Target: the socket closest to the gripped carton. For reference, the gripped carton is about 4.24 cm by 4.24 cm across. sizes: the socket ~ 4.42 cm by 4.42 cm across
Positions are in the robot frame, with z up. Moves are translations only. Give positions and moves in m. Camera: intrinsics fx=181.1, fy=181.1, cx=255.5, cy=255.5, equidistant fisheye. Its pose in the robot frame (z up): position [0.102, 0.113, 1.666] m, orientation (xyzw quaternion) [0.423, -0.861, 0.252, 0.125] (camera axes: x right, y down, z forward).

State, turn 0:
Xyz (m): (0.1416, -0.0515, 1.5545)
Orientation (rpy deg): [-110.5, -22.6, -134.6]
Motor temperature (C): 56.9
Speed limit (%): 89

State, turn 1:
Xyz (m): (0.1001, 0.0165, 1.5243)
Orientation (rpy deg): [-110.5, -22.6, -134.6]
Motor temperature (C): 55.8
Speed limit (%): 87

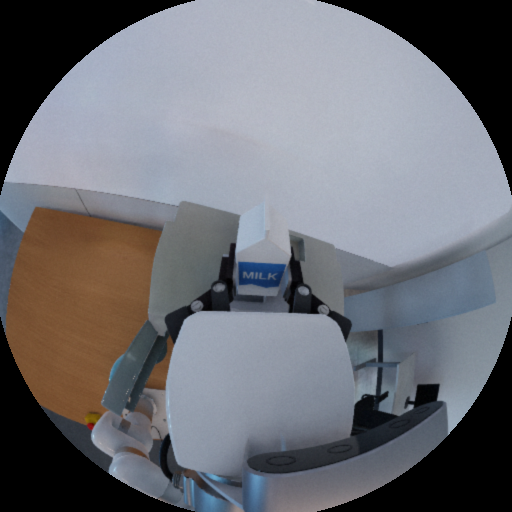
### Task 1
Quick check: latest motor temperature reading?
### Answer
55.8 C
